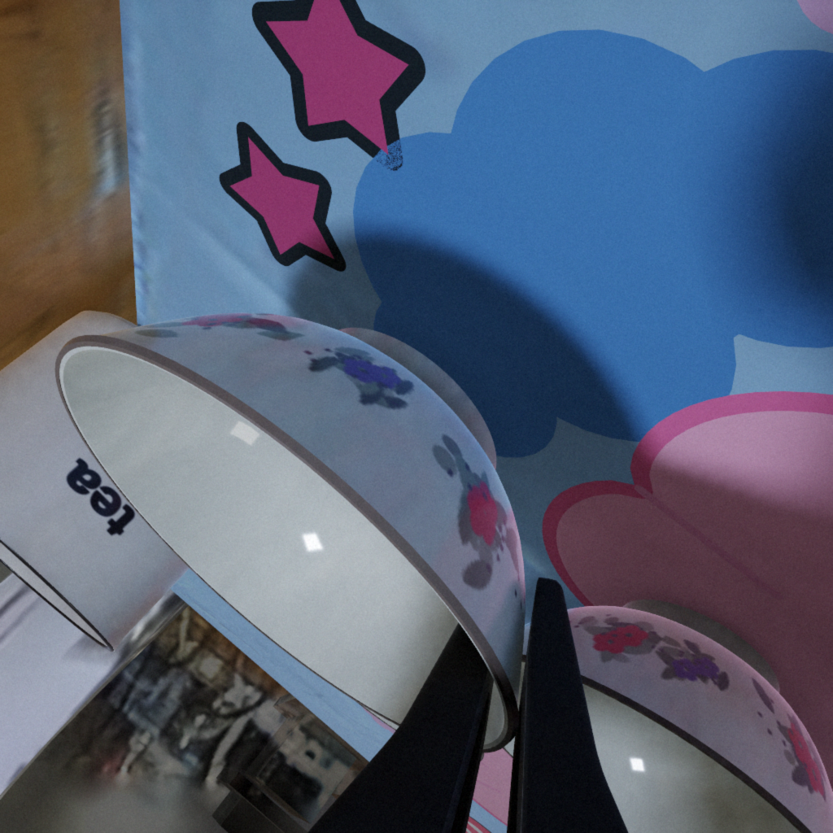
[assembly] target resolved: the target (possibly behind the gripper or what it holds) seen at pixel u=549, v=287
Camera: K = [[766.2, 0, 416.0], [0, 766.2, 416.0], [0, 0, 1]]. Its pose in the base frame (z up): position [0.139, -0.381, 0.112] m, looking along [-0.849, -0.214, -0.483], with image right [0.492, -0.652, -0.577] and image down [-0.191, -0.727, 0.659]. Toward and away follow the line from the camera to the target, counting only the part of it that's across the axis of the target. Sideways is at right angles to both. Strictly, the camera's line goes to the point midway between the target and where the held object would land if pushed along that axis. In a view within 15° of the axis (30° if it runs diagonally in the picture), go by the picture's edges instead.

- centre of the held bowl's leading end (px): (403, 415)
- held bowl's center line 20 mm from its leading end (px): (335, 491)
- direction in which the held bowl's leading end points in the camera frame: [0.57, -0.65, 0.49]
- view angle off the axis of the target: 48 degrees
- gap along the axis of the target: 24.6 mm
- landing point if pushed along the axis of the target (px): (475, 333)

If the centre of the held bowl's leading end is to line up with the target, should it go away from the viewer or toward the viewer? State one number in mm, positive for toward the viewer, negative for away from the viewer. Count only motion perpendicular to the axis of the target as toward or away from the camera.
23.9

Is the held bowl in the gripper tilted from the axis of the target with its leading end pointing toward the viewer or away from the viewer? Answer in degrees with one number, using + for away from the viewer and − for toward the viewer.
1

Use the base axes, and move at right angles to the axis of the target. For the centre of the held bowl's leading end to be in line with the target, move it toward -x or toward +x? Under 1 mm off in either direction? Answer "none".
+x

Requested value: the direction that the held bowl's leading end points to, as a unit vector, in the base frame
[-0.01, 0.00, -1.00]

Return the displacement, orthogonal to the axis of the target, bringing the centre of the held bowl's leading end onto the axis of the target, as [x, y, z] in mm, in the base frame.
[24.3, 1.4, 0.0]

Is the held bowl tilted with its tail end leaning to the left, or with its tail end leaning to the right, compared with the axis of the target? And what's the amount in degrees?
0 degrees

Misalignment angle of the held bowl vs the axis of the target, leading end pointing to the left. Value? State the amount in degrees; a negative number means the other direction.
0

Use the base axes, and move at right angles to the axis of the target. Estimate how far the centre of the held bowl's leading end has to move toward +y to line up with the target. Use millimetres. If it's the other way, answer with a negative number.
1.4

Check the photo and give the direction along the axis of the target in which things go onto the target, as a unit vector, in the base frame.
[0.00, 0.00, -1.00]
